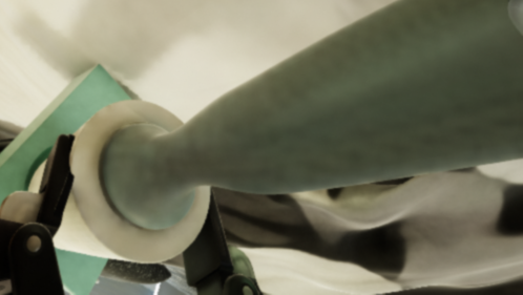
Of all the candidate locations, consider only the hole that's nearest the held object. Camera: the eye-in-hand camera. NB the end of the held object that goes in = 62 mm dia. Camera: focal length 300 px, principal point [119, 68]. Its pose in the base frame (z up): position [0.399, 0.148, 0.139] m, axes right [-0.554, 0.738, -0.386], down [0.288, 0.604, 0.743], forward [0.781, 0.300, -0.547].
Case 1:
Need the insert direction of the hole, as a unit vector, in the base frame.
[1.00, 0.00, 0.00]

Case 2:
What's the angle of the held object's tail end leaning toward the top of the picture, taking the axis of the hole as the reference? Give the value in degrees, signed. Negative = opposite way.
7

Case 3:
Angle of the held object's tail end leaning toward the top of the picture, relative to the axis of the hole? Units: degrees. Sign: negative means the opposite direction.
7

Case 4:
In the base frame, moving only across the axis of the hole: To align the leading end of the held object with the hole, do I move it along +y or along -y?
-y

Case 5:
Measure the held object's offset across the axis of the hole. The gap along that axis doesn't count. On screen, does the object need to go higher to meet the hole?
Yes

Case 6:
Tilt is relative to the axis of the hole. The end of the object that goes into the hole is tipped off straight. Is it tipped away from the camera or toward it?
away

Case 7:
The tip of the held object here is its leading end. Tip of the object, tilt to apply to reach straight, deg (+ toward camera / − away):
10°

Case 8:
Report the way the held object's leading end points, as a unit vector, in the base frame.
[0.98, 0.20, 0.05]

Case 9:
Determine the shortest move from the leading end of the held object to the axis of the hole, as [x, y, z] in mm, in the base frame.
[0.0, -3.0, -4.2]
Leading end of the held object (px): [74, 196]
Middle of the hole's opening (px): [69, 187]
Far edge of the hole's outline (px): [107, 191]
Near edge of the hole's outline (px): [24, 183]
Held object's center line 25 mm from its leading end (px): [87, 192]
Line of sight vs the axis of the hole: 25°
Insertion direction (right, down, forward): [-0.55, 0.29, 0.78]
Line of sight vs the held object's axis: 17°
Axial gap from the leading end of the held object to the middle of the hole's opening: 0.0079 m
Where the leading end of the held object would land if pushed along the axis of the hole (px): [69, 195]
